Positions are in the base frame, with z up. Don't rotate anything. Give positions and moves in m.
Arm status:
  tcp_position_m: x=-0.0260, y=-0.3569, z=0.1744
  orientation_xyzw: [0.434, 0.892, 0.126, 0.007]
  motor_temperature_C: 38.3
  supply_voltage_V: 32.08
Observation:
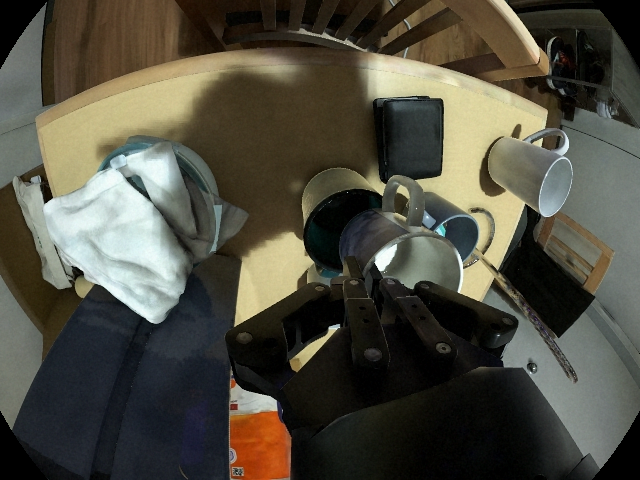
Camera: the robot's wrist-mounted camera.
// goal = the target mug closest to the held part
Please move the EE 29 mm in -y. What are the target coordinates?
x=-0.0260, y=-0.3859, z=0.1744
